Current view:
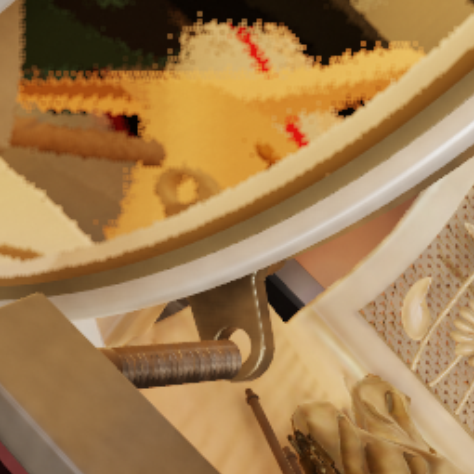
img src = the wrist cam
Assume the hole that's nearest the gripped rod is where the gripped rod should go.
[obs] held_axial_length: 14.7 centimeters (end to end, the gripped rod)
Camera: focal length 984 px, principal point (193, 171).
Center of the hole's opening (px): (233, 346)
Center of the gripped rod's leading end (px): (230, 358)
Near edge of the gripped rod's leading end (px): (245, 360)
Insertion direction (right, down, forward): [0.51, 0.19, 0.84]
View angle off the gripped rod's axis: 42°
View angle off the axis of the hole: 29°
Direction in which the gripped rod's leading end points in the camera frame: [0.70, 0.08, 0.71]
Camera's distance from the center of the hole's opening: 17.5 cm
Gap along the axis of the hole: 12 mm
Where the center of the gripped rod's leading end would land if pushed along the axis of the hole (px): (263, 360)
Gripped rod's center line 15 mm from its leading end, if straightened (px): (181, 356)
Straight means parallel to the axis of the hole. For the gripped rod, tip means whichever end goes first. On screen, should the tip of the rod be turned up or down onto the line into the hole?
down
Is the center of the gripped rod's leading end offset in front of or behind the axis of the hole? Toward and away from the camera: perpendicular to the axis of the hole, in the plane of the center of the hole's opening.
In front
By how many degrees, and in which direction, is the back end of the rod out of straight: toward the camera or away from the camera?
13°, away from the camera
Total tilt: 14°
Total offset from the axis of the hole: 6 mm
